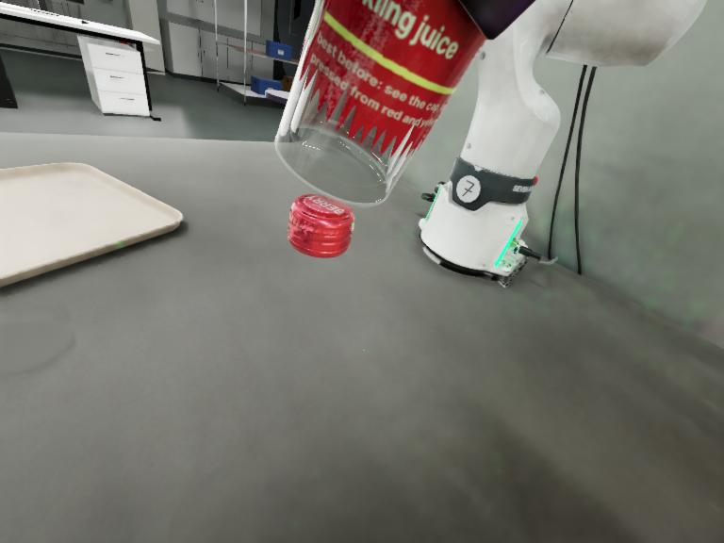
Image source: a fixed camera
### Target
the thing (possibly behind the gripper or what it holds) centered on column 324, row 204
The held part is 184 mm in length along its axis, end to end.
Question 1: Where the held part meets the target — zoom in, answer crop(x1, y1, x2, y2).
crop(100, 0, 480, 380)
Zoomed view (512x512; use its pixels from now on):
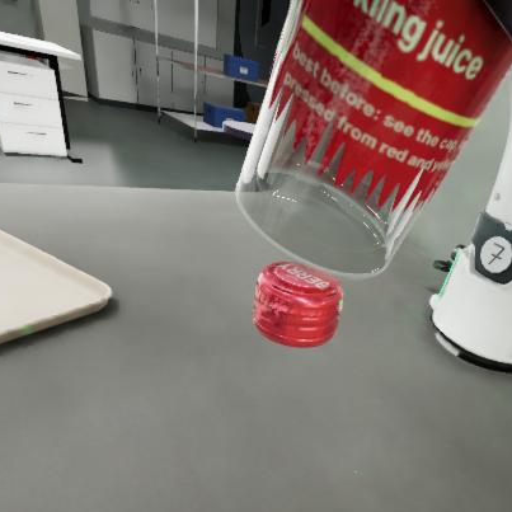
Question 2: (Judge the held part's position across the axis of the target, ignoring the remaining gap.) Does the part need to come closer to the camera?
Yes.
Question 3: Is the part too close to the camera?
No.
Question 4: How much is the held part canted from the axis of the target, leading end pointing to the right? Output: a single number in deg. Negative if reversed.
-13.5
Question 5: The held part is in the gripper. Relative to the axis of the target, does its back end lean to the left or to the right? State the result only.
Right
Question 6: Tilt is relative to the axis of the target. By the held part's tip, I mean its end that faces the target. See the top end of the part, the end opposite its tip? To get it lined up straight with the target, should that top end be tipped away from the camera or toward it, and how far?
Away from the camera, 14.0 degrees.
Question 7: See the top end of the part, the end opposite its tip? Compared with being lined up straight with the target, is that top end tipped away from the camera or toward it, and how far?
Toward the camera, 14.0 degrees.
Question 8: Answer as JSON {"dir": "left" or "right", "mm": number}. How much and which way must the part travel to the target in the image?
{"dir": "left", "mm": 1.2}
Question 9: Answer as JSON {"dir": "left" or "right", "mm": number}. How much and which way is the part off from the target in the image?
{"dir": "right", "mm": 1.2}
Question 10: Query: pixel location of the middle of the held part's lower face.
[313, 230]
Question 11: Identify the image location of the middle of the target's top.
[302, 275]
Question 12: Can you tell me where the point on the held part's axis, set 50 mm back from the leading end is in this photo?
[388, 68]
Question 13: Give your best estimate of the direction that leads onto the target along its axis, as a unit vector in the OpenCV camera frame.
[-0.21, 0.81, 0.55]
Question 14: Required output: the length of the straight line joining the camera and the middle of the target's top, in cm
13.5 cm
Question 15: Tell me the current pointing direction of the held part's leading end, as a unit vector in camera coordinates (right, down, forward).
[-0.44, 0.59, 0.68]
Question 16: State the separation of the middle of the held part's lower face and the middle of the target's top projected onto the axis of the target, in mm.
10.1 mm
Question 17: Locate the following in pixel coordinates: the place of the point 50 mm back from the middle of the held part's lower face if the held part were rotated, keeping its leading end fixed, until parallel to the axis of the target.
[344, 44]
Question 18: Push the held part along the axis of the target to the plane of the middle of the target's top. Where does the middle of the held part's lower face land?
[309, 259]
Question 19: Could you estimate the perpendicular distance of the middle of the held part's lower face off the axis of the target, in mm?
14.4 mm
